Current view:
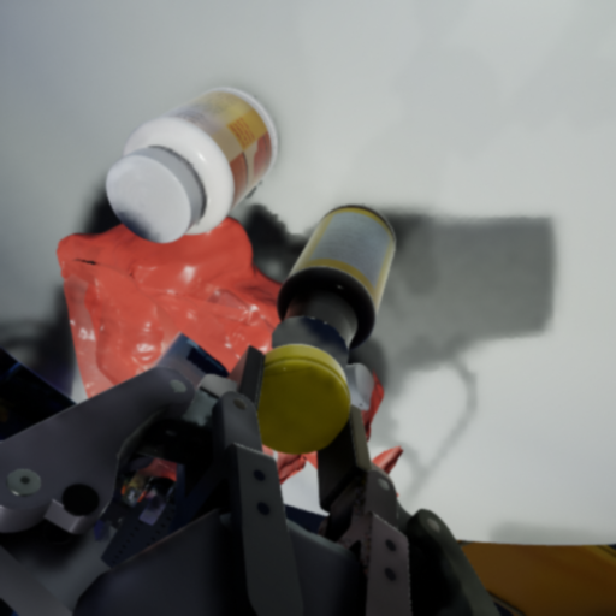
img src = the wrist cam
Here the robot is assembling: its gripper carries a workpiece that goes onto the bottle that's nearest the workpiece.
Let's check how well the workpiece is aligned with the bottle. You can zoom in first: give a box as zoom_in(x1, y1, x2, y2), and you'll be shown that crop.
zoom_in(190, 300, 380, 490)
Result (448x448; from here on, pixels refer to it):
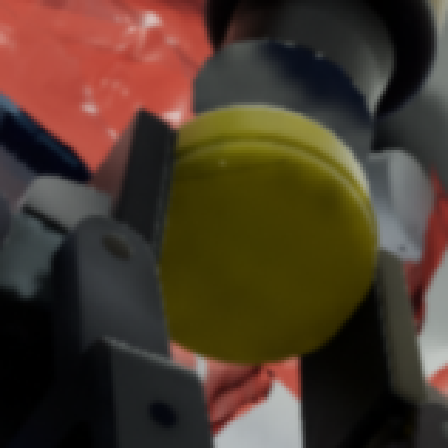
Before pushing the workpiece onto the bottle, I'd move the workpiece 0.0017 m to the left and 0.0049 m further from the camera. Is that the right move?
Not yet. Swing the workpiece's back end 11° to the left and 19° further from the camera, pivoting on its leading end. Then make that move, and guide it straight on.
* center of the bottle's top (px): [280, 117]
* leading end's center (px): [251, 212]
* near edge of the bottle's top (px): [309, 49]
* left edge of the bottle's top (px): [192, 80]
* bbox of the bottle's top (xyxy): [191, 41, 373, 188]
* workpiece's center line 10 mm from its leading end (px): [249, 246]
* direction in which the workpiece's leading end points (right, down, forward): [0.00, -0.37, 0.93]
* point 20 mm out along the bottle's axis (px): [249, 190]
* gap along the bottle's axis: 0.0288 m
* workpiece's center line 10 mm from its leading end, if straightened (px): [232, 257]
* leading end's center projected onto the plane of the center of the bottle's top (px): [296, 103]
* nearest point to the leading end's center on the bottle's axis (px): [234, 227]
